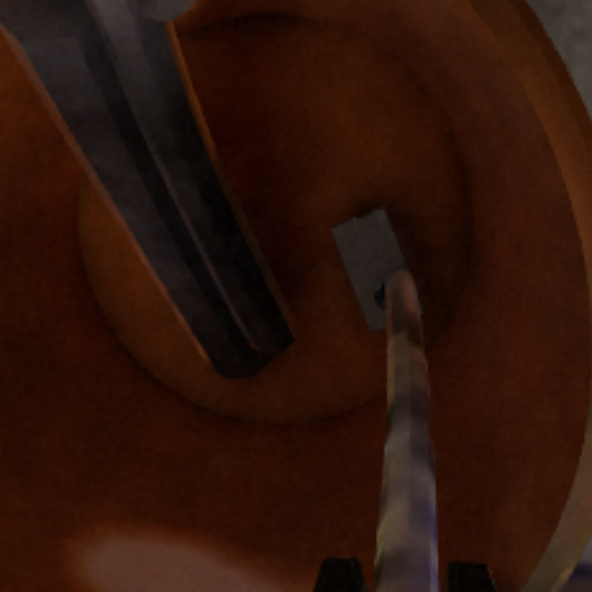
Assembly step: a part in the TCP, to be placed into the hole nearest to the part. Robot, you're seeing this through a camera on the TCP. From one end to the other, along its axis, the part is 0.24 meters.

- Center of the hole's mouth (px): (390, 296)
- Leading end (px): (400, 284)
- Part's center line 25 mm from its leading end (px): (400, 306)
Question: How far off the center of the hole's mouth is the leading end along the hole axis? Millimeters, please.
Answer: Hard to tell from nearly end-on: probably 0 to 15 mm. A side view would settle it.
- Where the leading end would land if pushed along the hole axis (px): (401, 282)
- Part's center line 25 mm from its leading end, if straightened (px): (390, 296)
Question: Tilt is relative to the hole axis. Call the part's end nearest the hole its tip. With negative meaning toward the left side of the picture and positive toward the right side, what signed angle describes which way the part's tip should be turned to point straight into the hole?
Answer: +6.8°
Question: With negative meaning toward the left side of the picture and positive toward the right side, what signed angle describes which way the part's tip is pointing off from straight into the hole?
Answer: -6.8°
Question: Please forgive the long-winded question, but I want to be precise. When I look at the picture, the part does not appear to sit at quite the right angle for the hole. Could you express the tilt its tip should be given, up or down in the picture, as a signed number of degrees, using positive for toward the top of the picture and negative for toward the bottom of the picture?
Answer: -7.2°
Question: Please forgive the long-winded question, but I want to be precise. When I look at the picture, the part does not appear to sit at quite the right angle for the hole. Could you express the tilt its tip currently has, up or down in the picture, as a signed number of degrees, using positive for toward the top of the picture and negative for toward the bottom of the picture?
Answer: +7.2°
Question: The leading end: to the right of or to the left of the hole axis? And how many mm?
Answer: 4.1 mm right
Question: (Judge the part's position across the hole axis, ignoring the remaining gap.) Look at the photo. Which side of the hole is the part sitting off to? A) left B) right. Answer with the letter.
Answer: B
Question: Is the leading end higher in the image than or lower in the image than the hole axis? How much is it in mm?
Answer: 5.1 mm higher
